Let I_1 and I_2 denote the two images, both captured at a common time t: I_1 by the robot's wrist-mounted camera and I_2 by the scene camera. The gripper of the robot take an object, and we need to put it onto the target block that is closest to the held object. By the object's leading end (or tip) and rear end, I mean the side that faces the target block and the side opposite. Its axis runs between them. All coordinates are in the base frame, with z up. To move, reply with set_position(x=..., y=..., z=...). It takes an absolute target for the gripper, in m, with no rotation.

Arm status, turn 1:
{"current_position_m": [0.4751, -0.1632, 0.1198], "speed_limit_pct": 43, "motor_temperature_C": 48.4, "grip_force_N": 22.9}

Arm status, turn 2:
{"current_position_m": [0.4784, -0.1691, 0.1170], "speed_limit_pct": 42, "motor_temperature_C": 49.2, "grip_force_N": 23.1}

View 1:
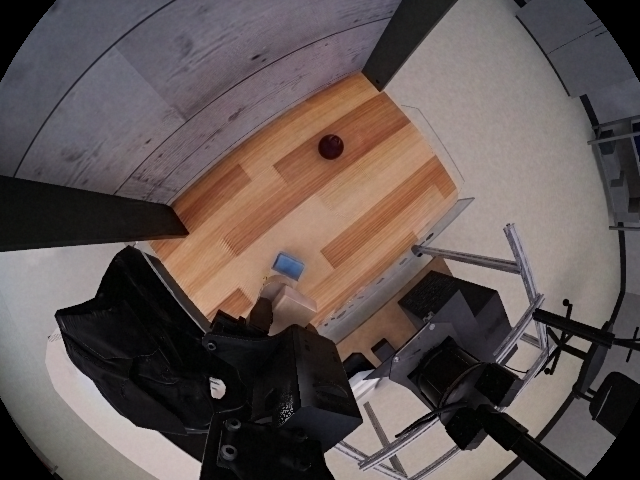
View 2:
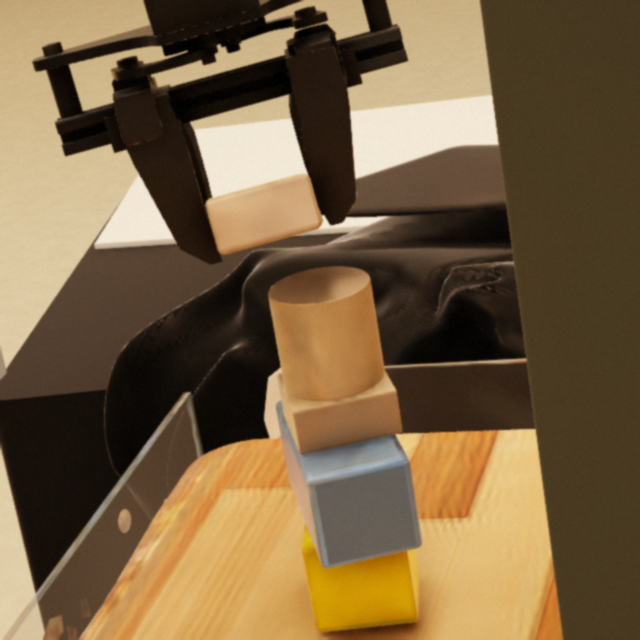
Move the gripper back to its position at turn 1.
set_position(x=0.4751, y=-0.1632, z=0.1198)
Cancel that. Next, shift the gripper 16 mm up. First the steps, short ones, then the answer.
Now at [0.4784, -0.1691, 0.1170]
Move by [0.0000, 0.0000, 0.0160]
x: 0.4784 + 0.0000 = 0.4784
y: -0.1691 + 0.0000 = -0.1691
z: 0.1170 + 0.0160 = 0.1330
Answer: set_position(x=0.4784, y=-0.1691, z=0.1330)
